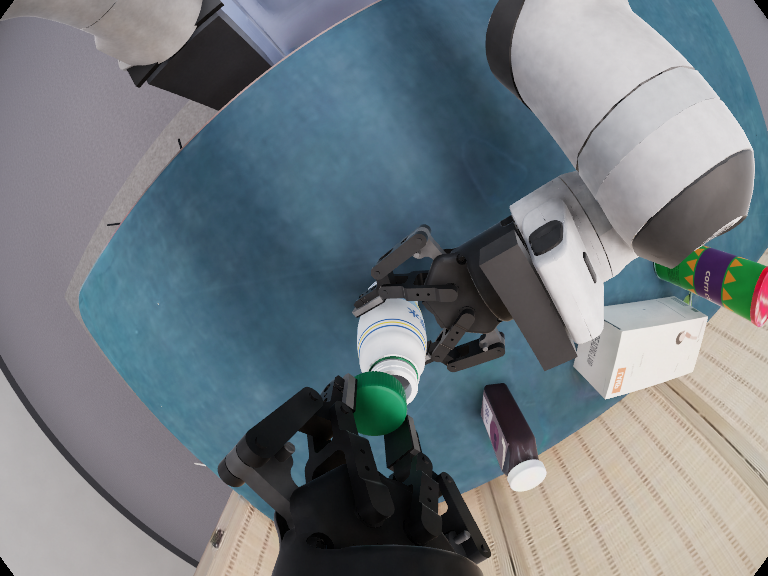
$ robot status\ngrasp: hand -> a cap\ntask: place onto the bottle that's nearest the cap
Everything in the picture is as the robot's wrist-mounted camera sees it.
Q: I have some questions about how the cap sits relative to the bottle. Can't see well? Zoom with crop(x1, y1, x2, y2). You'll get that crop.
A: crop(300, 340, 440, 480)
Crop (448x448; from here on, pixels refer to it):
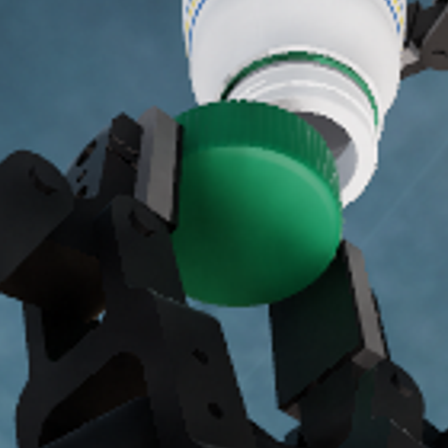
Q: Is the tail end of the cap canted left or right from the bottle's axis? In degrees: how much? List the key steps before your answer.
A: Leading end at (237, 184)
10 mm back along its center line: (237, 212)
If it were straight, that would be at (235, 213)
The difference has a component of 1.7 px right
At about 5.02 px/mm, that's 1.7 / 5.02 = 0.3 mm
Its tail end leans asin(0.3 / 10) = 2° that way, so its leading end points left
Final answer: 2° right
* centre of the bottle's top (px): (297, 160)
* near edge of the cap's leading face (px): (237, 98)
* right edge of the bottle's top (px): (376, 161)
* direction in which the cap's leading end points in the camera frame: [-0.03, -0.26, 0.97]
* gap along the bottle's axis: 12.2 mm
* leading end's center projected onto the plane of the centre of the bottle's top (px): (239, 151)
